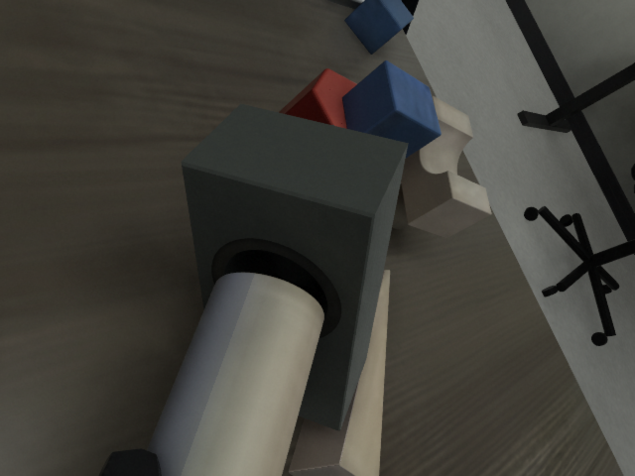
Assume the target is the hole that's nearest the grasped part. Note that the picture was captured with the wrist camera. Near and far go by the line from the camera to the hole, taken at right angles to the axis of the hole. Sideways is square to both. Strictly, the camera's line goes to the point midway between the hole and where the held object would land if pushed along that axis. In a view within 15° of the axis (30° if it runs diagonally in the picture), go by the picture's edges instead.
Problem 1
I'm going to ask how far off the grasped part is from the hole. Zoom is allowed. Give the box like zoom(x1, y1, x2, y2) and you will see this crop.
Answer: zoom(70, 116, 430, 476)
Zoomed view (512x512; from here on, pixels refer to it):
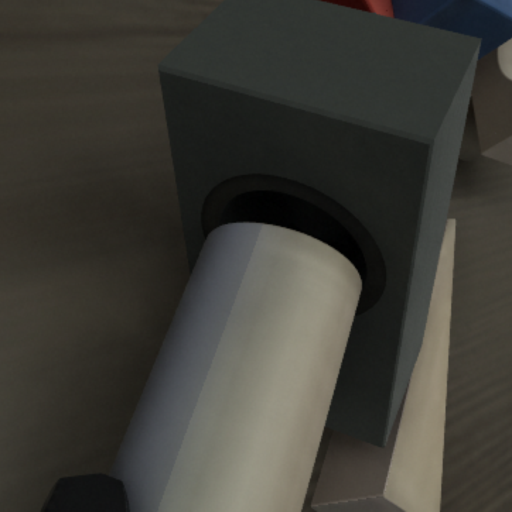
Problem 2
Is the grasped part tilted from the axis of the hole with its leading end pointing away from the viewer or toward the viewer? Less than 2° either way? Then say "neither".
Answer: toward
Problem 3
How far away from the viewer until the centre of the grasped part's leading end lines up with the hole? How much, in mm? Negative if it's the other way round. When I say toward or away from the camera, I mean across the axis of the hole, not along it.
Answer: +2.6
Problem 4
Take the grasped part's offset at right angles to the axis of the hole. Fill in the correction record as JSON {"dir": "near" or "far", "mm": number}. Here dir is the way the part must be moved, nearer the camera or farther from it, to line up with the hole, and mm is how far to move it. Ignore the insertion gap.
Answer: {"dir": "far", "mm": 2.6}
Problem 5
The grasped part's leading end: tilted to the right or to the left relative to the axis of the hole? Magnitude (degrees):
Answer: left, 11°
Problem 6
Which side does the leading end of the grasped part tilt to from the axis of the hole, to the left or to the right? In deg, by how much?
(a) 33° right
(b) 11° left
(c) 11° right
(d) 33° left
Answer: b
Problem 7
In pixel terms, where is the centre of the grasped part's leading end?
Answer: (284, 262)
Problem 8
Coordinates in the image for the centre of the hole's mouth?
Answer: (290, 252)
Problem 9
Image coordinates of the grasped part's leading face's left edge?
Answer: (207, 233)
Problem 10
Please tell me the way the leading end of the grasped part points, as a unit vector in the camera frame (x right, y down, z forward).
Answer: [0.25, -0.81, 0.53]
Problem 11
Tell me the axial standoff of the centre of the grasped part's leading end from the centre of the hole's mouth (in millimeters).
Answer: 4.6 mm
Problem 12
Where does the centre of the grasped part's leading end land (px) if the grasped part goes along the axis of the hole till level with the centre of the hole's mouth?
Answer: (295, 245)
